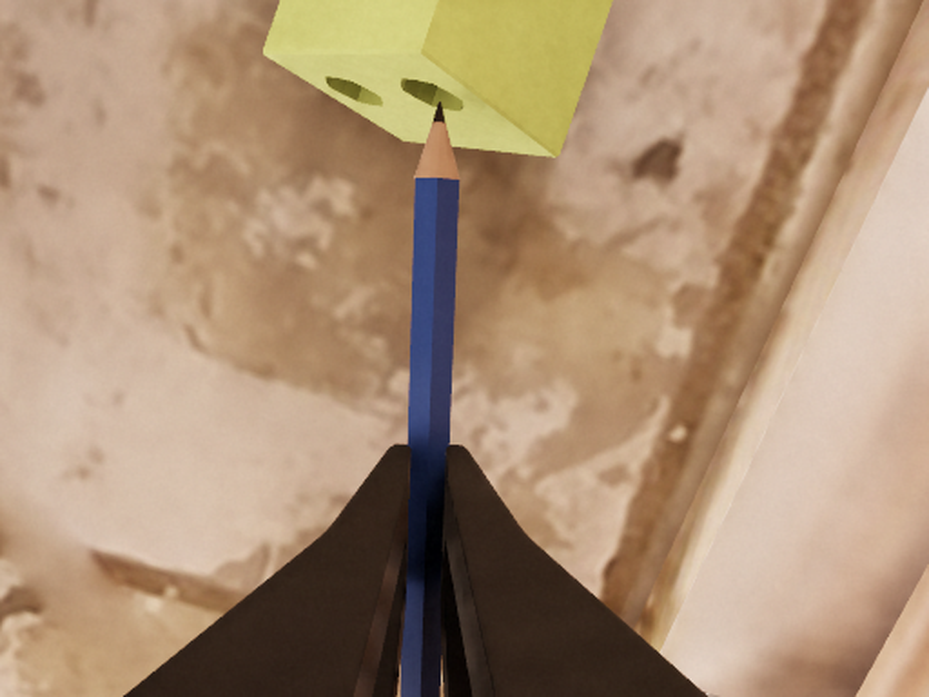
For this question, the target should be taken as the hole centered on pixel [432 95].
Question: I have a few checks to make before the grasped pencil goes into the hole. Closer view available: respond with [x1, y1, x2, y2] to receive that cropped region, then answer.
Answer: [310, 0, 620, 310]
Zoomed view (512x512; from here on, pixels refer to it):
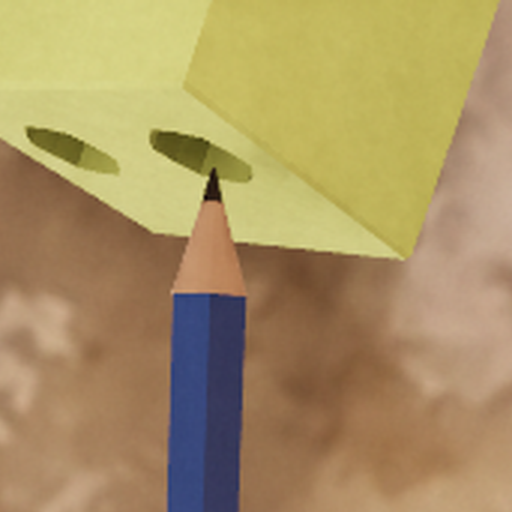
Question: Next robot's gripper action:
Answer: Tilt the grasped pencil's tail end 18° to the left and 6° nearer to the camera, pivoting on its leading end. Shift the grasped pencil 1.4 mm to the left and 7.2 mm further from the camera. Then slide it straight in.
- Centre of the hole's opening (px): (201, 157)
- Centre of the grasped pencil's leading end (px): (213, 168)
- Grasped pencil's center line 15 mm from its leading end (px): (208, 342)
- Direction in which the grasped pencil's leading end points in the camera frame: [0.04, -0.99, -0.14]
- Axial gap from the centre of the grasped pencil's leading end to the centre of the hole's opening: 2.6 mm
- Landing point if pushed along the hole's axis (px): (223, 139)
